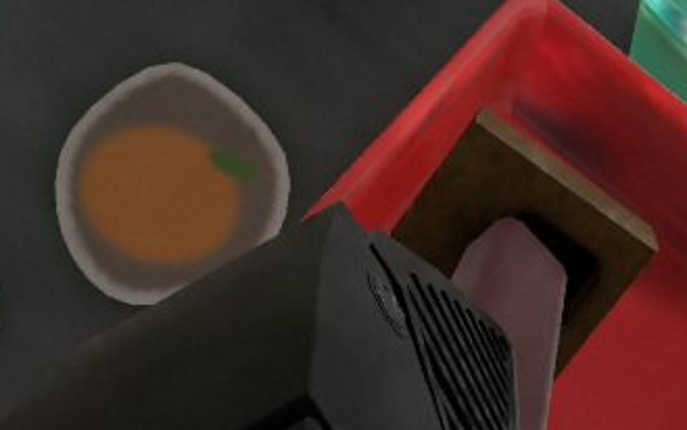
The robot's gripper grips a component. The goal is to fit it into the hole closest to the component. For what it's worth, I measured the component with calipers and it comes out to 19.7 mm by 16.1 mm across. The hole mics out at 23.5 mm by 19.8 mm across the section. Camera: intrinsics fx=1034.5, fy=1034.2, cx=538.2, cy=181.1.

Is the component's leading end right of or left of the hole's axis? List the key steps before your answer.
Leading end at (514, 268), hole at (538, 271)
Gap along the axis ≈ 0.5 mm
Pushed straight in, it lands at (514, 267)
Its miss has a component of 24.8 px left
Scale that way ≈ 4.78 px/mm
Offset = 24.8 / 4.78 = 5.2 mm
Final answer: left
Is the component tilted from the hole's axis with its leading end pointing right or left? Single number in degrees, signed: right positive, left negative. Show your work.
Leading end at (514, 268)
30 mm back along its center line: (498, 317)
If it were straight, that would be at (505, 318)
The difference has a component of 6.9 px left
At about 5.54 px/mm, that's 6.9 / 5.54 = 1.2 mm
Its tail end leans asin(1.2 / 30) = 2° that way, so its leading end points right
Final answer: 2
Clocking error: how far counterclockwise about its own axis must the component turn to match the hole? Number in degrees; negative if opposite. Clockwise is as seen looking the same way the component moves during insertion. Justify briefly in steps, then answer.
Across its leading end, its midline runs from (482, 233) to (545, 302)
Matched to the hole, that would run from (475, 240) to (552, 295)
So it's rolled about 11° clockwise
Final answer: 11
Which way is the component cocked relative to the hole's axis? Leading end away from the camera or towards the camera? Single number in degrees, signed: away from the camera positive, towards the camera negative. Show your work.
If it were straight, the component would be seen about 18° from end-on
It's seen about 18° from end-on
Its tail end leans 18 - 18 = 0°
Final answer: 0
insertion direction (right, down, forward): [0.03, -0.22, 0.97]
